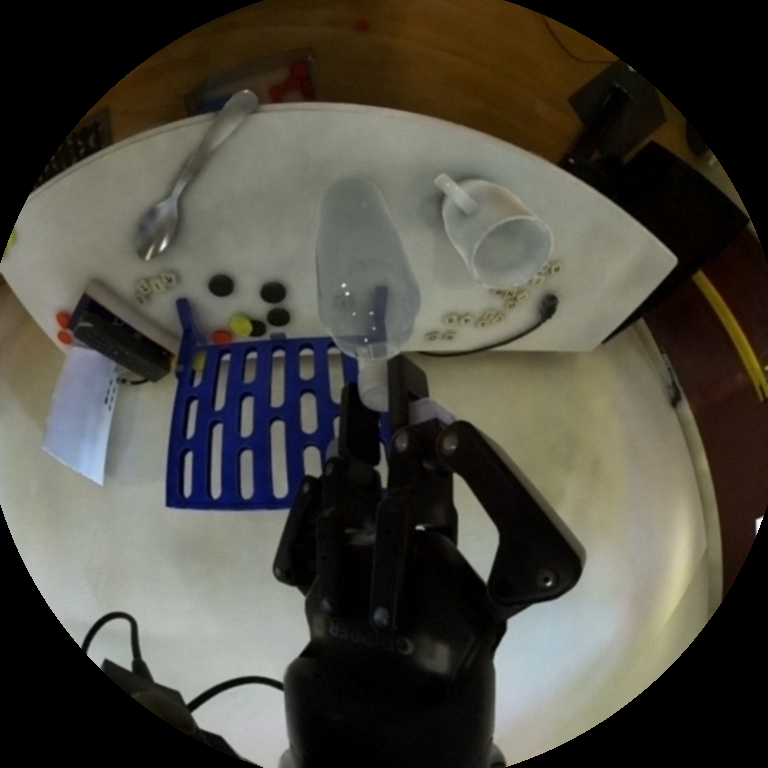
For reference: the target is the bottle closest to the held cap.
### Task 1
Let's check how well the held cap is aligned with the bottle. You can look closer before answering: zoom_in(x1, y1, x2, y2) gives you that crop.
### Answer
zoom_in(330, 330, 430, 430)
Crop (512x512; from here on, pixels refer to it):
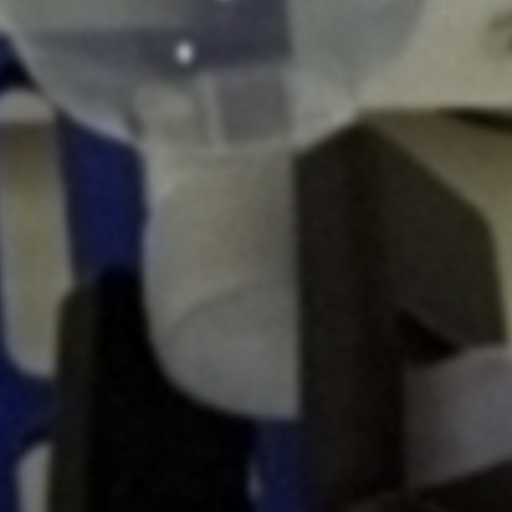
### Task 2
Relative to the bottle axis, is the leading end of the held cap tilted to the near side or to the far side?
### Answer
far side
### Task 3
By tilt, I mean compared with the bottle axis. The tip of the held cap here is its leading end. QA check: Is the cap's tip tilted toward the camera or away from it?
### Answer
The tip is tilted 8.3° away from the camera.
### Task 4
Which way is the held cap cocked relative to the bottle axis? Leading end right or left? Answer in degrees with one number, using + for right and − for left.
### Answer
+6.5
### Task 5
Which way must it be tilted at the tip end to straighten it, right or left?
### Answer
left
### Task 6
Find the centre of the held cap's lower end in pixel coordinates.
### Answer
[284, 242]
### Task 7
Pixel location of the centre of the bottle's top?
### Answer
[260, 202]
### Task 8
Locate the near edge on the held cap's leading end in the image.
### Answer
[270, 151]
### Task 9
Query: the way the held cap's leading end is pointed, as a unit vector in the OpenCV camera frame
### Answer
[-0.04, -0.81, 0.58]
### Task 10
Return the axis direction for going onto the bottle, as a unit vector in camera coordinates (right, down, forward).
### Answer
[-0.16, -0.87, 0.46]
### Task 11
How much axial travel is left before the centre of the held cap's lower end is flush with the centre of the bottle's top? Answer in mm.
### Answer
5.2 mm
